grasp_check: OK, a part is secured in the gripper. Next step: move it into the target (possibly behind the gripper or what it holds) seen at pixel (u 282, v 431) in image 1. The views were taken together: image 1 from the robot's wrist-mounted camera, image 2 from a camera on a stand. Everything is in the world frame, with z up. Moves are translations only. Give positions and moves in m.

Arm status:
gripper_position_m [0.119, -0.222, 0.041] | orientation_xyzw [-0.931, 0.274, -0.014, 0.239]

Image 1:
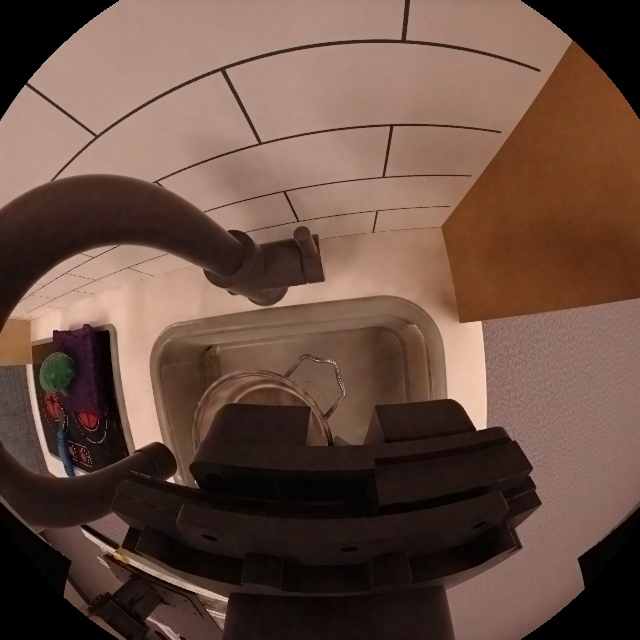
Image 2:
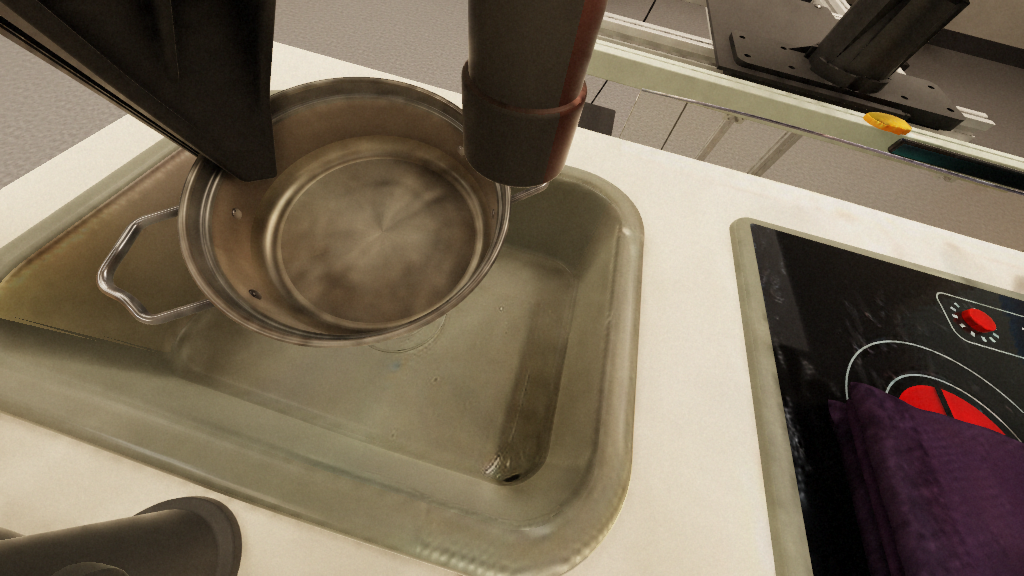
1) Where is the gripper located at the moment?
[0.119, -0.222, 0.041]
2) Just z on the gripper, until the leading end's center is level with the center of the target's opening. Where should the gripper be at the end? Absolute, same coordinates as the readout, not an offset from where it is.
[0.119, -0.222, 0.034]
